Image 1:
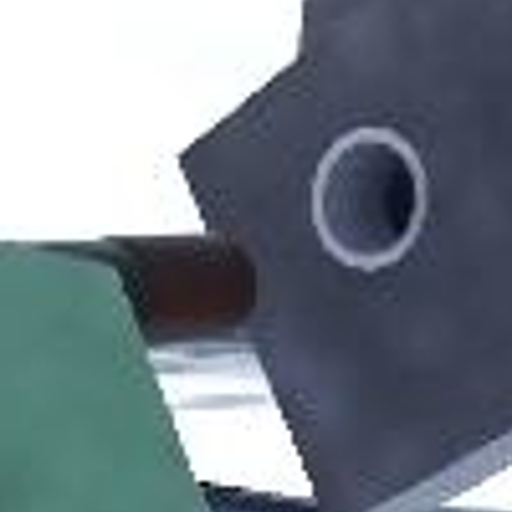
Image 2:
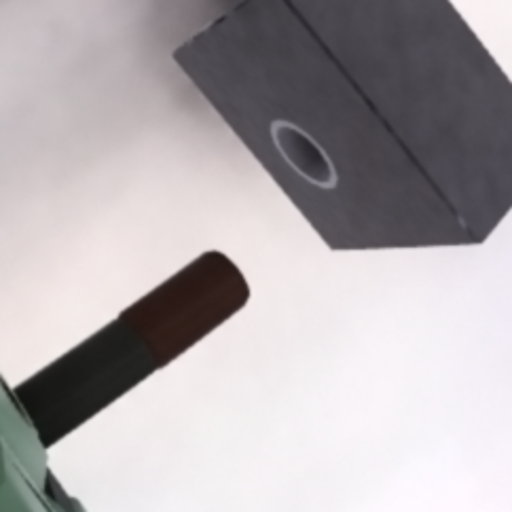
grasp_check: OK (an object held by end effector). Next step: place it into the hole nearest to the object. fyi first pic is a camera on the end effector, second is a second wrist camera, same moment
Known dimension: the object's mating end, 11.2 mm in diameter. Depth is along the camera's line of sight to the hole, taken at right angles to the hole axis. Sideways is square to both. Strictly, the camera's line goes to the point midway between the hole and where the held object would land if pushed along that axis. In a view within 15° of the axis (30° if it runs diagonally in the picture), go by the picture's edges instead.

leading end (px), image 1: (215, 285)
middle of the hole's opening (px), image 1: (368, 198)
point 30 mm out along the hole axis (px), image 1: (194, 190)
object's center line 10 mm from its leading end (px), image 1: (162, 290)
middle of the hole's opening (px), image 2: (303, 154)
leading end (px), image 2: (230, 274)
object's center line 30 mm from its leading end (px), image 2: (84, 380)
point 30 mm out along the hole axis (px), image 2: (185, 266)
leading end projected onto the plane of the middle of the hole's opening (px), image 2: (339, 168)
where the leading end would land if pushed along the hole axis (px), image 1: (370, 282)
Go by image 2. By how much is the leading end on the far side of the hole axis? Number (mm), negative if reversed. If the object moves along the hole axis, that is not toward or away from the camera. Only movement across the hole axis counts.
-7.3
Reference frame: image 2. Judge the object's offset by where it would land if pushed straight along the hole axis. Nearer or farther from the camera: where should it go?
farther
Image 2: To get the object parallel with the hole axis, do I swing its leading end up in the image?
yes
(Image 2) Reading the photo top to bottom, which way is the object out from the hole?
Toward the bottom
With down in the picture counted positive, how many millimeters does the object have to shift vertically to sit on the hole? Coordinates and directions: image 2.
-6.2 mm
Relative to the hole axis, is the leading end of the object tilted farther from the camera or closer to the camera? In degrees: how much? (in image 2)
farther, 8 degrees
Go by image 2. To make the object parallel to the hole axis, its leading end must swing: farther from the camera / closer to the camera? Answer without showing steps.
closer
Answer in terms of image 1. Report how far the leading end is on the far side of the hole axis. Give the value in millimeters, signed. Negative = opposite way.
-0.6
